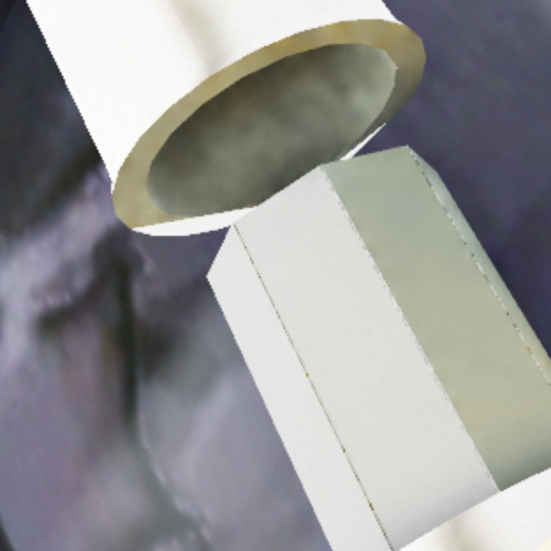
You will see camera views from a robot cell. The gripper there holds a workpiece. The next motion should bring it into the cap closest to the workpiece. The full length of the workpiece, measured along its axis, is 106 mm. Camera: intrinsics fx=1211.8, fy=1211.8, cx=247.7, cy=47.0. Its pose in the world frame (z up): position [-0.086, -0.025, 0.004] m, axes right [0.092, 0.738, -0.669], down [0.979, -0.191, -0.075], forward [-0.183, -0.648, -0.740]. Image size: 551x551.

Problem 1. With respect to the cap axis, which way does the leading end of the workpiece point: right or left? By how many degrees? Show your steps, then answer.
Leading end at [323, 222]
20 mm back along its center line: [470, 497]
If it were straight, that would be at [479, 495]
The difference has a component of 8.6 px left
At about 16.67 px/mm, that's 8.6 / 16.67 = 0.5 mm
Its back end leans asin(0.5 / 20) = 1° that way, so its leading end points right
Answer: Right, 1 degree

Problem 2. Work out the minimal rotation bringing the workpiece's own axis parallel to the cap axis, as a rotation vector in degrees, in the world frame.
[-2, 3, -1]

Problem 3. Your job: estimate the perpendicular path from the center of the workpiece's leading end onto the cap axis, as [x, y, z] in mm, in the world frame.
[-1.3, 2.2, 3.7]

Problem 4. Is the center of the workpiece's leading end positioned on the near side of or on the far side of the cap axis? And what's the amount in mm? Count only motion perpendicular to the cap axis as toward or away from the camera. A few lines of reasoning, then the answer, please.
Leading end at [323, 222], cap at [274, 134]
Gap along the axis ≈ 5.5 mm
Pushed straight in, it lands at [286, 158]
Its miss has a component of 26.5 px to the far side
Scale that way ≈ 5.95 px/mm
Offset = 26.5 / 5.95 = 4.5 mm
Answer: Far side, 4.5 mm

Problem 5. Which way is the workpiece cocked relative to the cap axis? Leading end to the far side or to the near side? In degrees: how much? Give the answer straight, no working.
Far side, 3 degrees

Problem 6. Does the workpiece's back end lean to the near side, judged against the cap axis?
Yes

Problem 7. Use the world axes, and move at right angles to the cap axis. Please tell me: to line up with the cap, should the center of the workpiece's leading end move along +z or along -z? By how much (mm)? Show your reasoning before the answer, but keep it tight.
Move right ≈ 0.1 mm, along [-0.41, 0.72, -0.56]
Move to the far side ≈ -4.5 mm, along [0.28, -0.48, -0.83]
z: 0.1 × -0.56 + -4.5 × -0.83 = 3.7 mm
Answer: +z, 3.7 mm
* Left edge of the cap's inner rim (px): [152, 204]
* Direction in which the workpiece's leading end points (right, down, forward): [-0.41, -0.74, 0.53]
